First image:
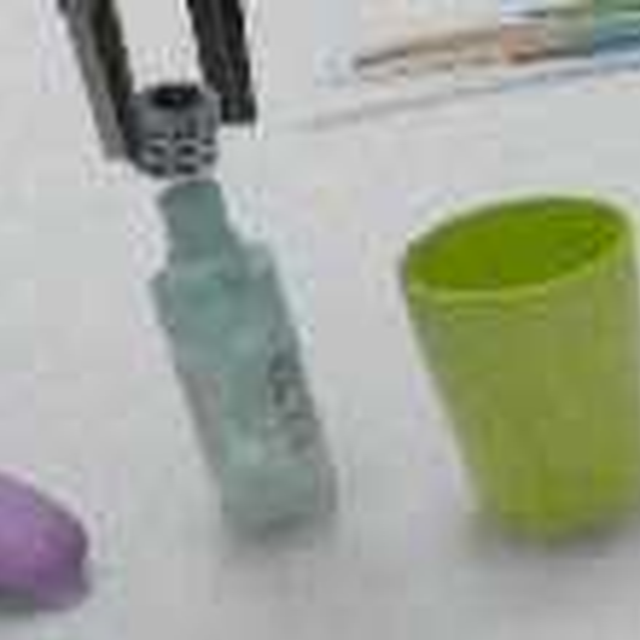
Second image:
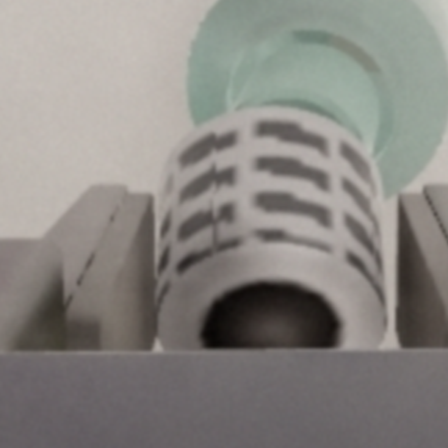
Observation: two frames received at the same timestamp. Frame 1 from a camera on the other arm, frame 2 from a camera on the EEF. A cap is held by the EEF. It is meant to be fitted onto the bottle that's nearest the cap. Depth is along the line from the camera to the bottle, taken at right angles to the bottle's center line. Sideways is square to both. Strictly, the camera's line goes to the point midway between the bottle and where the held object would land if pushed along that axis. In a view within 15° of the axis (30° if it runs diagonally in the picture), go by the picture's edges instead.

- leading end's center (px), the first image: (174, 158)
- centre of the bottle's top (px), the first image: (186, 190)
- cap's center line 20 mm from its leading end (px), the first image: (175, 105)
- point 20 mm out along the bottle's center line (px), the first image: (170, 135)
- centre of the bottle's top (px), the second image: (290, 161)
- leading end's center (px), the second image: (270, 197)
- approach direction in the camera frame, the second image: [0.09, -0.39, 0.92]
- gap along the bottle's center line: 12 mm
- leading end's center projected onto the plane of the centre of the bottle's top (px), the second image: (284, 163)
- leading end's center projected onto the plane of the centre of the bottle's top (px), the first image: (184, 191)

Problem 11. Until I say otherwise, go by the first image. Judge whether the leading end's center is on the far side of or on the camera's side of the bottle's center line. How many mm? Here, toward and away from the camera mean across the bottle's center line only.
camera's side, 1 mm

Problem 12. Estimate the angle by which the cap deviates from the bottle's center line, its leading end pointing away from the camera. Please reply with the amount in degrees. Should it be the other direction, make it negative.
+13

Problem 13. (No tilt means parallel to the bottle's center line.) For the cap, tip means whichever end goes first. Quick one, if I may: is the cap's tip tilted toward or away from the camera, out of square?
Away

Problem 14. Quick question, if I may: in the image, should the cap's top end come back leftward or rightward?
It should come back 14° leftward.

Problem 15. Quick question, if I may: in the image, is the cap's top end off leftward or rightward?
It is off 14° rightward.

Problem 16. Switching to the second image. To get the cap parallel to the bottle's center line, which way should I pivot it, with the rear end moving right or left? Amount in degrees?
left, 14°

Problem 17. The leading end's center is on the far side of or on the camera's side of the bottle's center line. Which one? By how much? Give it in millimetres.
far side, 1 mm
